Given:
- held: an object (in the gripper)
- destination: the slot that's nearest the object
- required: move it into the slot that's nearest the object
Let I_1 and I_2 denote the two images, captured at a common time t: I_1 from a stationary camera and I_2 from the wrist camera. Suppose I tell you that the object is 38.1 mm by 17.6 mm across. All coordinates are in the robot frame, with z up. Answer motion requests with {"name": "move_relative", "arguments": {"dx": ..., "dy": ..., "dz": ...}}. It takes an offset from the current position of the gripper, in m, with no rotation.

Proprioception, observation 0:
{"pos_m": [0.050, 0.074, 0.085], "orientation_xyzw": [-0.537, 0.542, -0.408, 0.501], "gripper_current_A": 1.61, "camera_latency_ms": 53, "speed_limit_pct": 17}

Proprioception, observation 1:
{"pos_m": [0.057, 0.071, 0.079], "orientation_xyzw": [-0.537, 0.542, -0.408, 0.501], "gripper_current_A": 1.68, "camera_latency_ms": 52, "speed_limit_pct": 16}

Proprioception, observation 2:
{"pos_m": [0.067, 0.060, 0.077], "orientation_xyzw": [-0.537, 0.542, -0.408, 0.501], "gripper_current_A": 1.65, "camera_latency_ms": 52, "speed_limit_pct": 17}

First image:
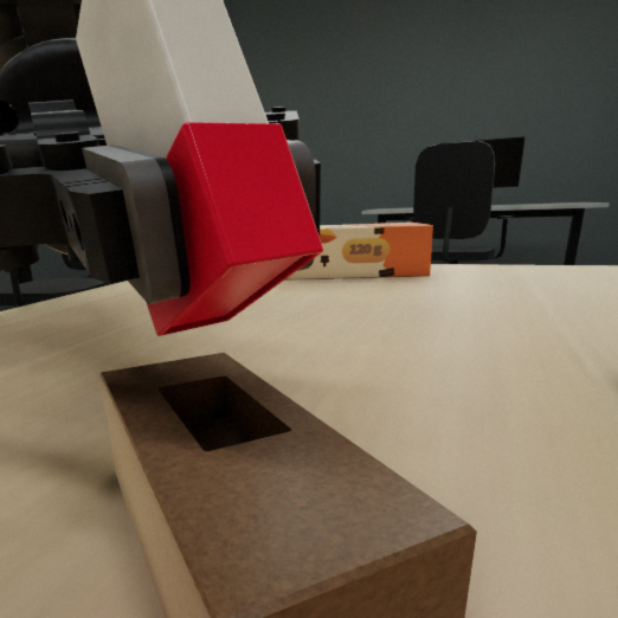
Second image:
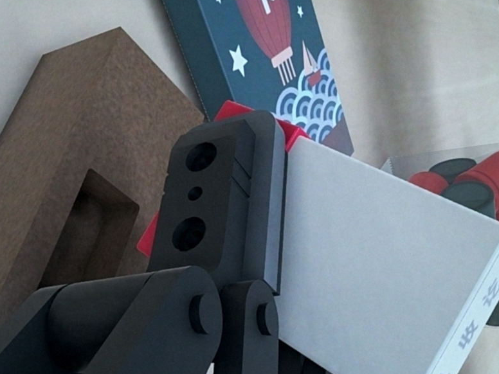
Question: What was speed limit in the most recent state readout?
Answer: 17%
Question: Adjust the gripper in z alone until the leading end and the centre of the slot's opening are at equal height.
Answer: {"name": "move_relative", "arguments": {"dx": 0.000, "dy": 0.000, "dz": -0.028}}
